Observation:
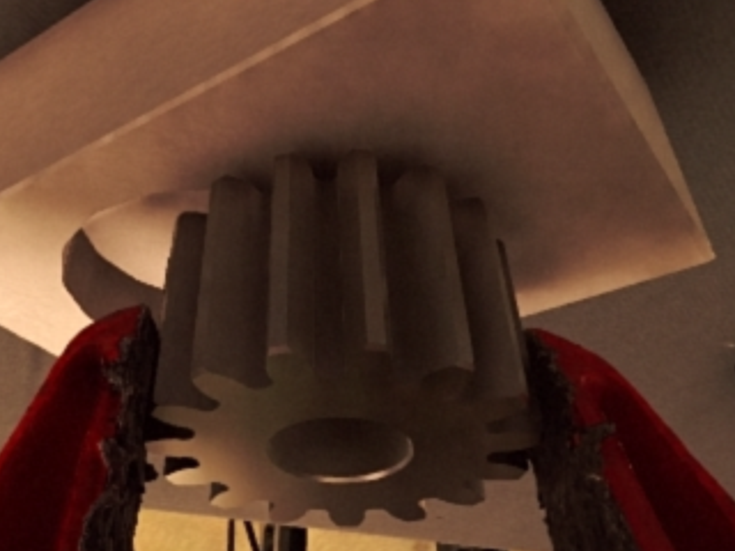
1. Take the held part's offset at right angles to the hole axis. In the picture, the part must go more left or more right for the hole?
More left

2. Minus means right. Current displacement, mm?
-15.4 mm

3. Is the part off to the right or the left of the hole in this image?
The right

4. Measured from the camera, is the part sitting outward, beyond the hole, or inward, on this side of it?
Inward

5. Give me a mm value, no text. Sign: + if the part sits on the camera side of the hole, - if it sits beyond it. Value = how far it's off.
11.0

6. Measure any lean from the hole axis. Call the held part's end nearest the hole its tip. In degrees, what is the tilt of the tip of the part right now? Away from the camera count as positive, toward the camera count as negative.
+3.2°

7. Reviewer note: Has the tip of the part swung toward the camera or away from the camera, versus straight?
The tip has swung 3.2° away from the camera.
